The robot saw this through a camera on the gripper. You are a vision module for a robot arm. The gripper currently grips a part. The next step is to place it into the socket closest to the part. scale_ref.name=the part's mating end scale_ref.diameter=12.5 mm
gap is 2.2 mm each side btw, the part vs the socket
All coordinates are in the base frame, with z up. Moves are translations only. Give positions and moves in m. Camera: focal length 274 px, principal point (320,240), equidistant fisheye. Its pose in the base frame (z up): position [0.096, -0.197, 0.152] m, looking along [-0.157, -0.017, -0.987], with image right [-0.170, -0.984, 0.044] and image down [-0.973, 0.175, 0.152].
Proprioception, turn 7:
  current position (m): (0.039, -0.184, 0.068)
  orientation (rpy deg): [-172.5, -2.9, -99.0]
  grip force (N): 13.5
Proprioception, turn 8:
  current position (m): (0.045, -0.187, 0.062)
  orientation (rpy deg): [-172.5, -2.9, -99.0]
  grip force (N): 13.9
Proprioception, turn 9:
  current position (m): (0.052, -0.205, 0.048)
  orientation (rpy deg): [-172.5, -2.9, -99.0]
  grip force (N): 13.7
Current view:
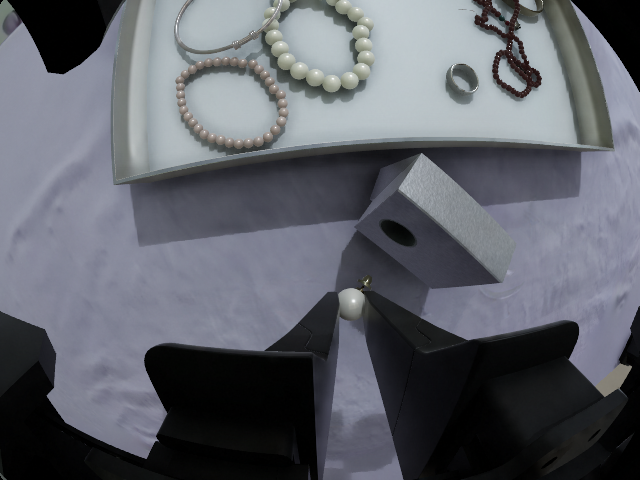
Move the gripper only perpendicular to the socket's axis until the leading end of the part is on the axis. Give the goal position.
(0.053, -0.205, 0.050)
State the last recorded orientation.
[-172.5, -2.9, -99.0]
